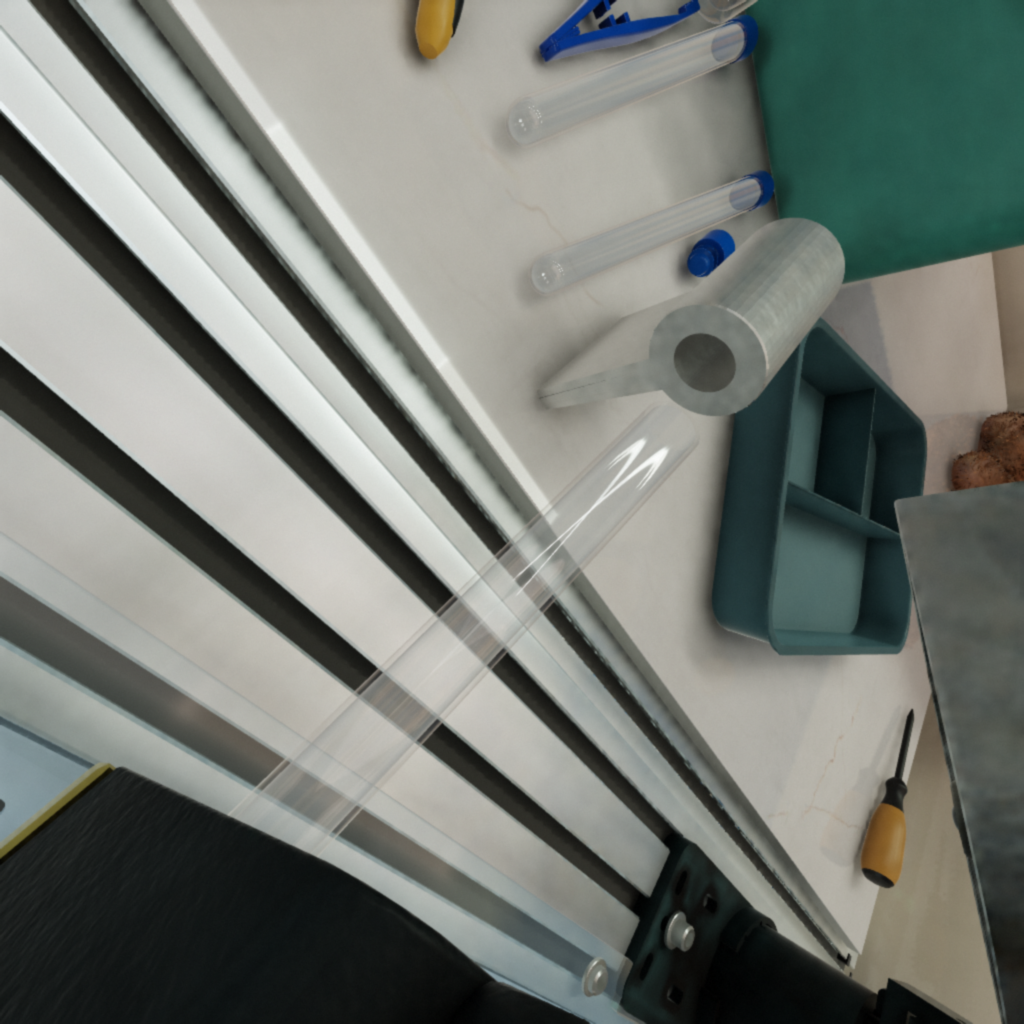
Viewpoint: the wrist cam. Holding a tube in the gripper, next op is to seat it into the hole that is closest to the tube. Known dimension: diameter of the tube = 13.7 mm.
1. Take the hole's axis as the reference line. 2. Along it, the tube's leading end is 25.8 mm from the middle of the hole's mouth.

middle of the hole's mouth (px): (703, 363)
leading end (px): (671, 427)
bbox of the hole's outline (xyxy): [673, 333, 735, 392]
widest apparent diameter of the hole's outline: 65 px
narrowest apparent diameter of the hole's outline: 56 px
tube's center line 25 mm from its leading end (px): (603, 497)
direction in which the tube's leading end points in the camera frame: [0.67, -0.62, 0.41]
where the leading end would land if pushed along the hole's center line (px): (722, 369)
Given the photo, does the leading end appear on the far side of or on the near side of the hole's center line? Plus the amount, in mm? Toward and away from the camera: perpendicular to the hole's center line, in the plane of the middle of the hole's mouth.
2 mm to the near side
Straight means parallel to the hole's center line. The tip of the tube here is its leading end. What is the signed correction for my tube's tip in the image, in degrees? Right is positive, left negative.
-2°
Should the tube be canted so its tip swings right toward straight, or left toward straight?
Left
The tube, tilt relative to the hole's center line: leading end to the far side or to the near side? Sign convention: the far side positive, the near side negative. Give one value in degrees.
-5
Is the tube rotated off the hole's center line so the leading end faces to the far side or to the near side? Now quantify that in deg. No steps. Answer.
5° to the near side
